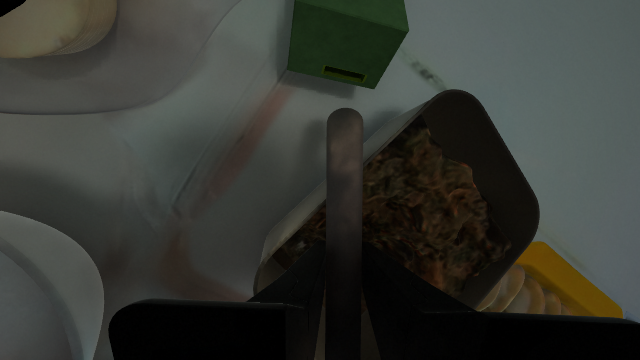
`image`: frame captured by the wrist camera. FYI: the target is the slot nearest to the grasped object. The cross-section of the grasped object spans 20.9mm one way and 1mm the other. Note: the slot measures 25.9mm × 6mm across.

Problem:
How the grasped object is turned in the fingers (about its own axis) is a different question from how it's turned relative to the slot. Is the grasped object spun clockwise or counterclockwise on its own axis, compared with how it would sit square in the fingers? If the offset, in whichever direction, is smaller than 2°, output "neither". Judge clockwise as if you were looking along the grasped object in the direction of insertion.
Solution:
Counterclockwise

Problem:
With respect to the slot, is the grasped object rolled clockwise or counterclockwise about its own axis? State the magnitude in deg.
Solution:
Counterclockwise, 19°

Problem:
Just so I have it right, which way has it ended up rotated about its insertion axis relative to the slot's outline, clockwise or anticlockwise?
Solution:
Anticlockwise

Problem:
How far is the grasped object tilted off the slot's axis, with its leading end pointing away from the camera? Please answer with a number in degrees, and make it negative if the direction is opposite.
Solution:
-1

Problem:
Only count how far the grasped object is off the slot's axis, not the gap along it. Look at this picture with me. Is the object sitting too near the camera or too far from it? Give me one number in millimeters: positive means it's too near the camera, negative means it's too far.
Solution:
-2.4 mm

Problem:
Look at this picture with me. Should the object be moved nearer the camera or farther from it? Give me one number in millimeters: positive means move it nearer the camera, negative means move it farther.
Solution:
+2.4 mm

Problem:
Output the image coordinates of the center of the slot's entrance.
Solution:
(344, 74)

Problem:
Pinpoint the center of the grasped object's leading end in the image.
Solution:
(345, 108)

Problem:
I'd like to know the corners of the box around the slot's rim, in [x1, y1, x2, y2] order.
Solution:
[323, 65, 365, 82]

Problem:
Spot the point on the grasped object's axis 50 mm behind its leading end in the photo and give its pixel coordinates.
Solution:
(344, 187)

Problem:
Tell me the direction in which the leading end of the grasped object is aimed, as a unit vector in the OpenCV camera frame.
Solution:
[0.05, -0.92, 0.38]

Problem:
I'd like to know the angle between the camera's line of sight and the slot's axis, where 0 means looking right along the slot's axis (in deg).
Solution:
41°

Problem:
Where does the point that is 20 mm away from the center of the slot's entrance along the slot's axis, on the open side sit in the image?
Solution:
(344, 98)
